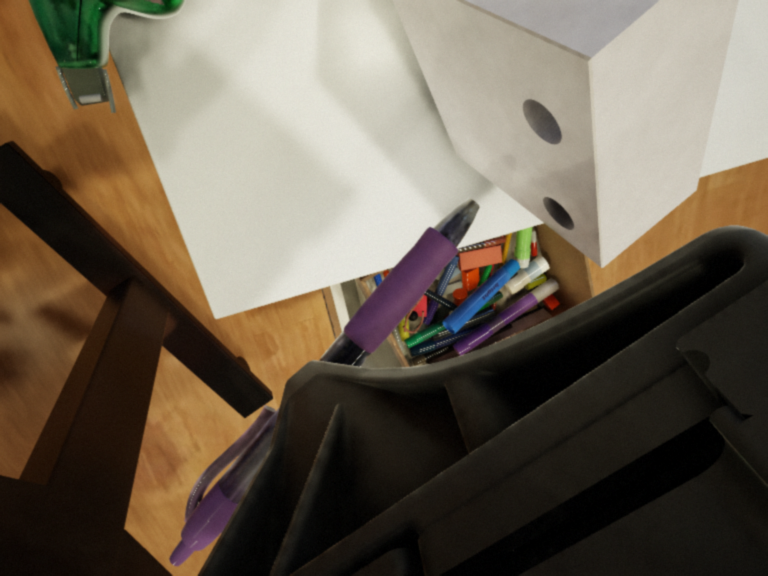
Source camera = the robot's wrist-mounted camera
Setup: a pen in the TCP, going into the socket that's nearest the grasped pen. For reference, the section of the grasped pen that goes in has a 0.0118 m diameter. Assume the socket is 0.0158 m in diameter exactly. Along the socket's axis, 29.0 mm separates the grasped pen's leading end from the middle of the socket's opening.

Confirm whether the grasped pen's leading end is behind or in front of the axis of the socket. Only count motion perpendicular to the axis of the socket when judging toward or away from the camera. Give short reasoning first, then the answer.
Leading end at (474,202), socket at (541,122)
Gap along the axis ≈ 29.0 mm
Pushed straight in, it lands at (549,138)
Its miss has a component of 4.1 px away from the viewer
Scale that way ≈ 1.51 px/mm
Offset = 4.1 / 1.51 = 2.7 mm
Answer: behind
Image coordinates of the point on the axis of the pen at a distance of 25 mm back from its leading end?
(420,267)
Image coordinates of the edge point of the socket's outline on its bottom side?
(559,143)
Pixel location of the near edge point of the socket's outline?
(551,113)
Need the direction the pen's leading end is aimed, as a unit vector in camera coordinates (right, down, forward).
[0.64, -0.77, -0.04]
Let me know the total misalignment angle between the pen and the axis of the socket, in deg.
10
